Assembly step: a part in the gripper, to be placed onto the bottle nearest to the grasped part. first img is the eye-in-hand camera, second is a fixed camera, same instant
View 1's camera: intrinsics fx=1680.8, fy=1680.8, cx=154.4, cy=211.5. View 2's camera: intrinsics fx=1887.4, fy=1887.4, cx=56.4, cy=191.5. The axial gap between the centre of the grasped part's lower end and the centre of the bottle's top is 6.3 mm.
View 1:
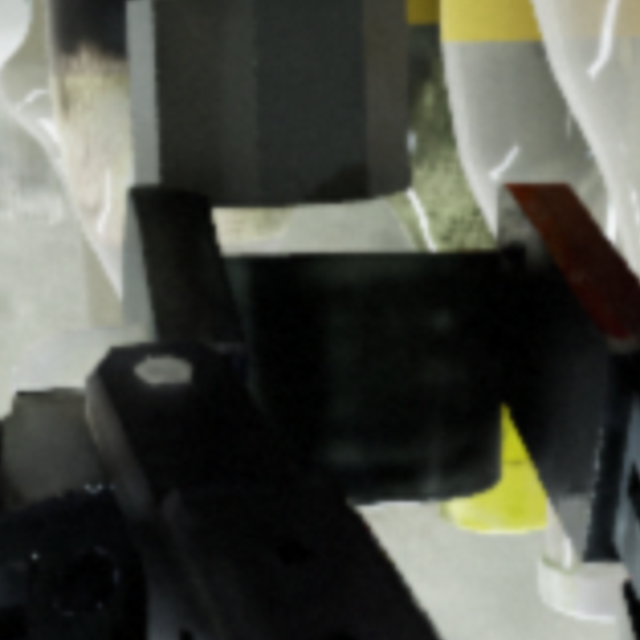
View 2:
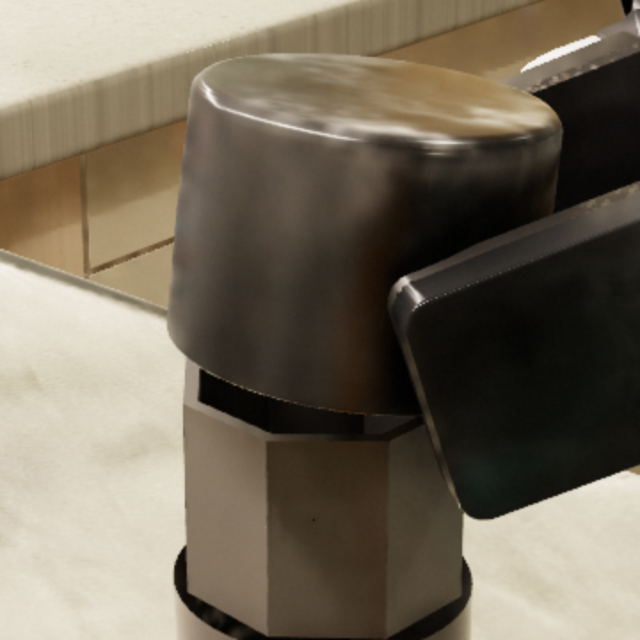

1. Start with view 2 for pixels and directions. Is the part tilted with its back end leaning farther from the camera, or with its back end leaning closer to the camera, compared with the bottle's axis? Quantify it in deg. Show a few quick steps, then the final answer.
Leading end at [346, 346]
20 mm back along its center line: [373, 139]
If it were straight, that would be at [347, 141]
The difference has a component of 4.0 px farther from the camera
At about 3.42 px/mm, that's 4.0 / 3.42 = 1.2 mm
Its back end leans asin(1.2 / 20) = 3° that way, so its leading end points closer to the camera
Answer: 3 deg farther
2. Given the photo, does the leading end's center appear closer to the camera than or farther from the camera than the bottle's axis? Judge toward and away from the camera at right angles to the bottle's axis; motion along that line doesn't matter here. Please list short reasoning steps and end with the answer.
View 2: leading end at [346, 346], bottle at [321, 378]
View 1: leading end at [338, 251], bottle at [271, 193]
Let g be the gap along the axis, d the offset away from view 2's camera, and s the offset to the right in view 2
s ≈ 2.3 mm
In view 2 it looks 3.0 mm out along the axis: 0.91 g + 0.42 d = 3.0
In view 1 it looks 6.8 mm across the axis (right is positive): -0.93 d + 0.36 s = 6.8
Solving: g = 6.3 mm, d = -6.4 mm
Answer: closer
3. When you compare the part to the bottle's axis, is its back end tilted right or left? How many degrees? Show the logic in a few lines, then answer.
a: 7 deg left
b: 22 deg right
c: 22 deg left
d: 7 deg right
Leading end at [346, 346]
20 mm back along its center line: [373, 139]
If it were straight, that would be at [347, 141]
The difference has a component of 25.9 px right
At about 11.33 px/mm, that's 25.9 / 11.33 = 2.3 mm
Its back end leans asin(2.3 / 20) = 7° that way, so its leading end points left
Answer: d
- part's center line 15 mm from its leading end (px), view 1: [342, 395]
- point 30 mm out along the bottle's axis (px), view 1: [281, 476]
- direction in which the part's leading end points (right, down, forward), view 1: [-0.02, -1.00, 0.02]
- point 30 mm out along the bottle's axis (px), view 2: [322, 81]
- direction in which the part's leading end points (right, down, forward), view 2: [-0.08, 0.95, 0.29]
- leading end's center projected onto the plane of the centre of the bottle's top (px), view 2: [345, 408]
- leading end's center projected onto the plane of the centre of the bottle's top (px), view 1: [336, 191]
